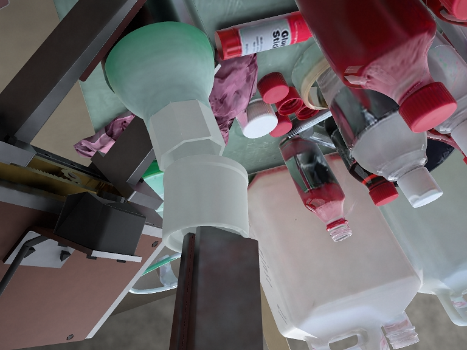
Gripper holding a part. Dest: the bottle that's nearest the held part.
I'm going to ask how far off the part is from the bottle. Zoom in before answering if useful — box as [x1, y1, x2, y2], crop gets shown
[130, 130, 270, 270]
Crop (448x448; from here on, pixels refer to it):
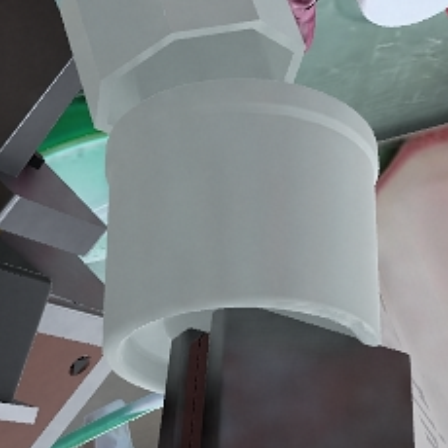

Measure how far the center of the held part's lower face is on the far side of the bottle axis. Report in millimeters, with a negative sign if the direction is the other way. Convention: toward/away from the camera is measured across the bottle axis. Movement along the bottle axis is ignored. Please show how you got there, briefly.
Leading end at (242, 146), bottle at (201, 88)
Gap along the axis ≈ 6.6 mm
Pushed straight on, it lands at (226, 98)
Its miss has a component of 18.3 px away from the camera
Scale that way ≈ 4.23 px/mm
Offset = 18.3 / 4.23 = 4.3 mm
Answer: 4.3

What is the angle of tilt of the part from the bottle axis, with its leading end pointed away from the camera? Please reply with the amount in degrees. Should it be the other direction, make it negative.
6

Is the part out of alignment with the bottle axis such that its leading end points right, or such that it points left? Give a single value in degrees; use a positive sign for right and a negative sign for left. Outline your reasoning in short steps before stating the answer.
Leading end at (242, 146)
10 mm back along its center line: (242, 222)
If it were straight, that would be at (269, 220)
The difference has a component of 25.6 px left
At about 8.94 px/mm, that's 25.6 / 8.94 = 2.9 mm
Its rear end leans asin(2.9 / 10) = 17° that way, so its leading end points right
Answer: 17
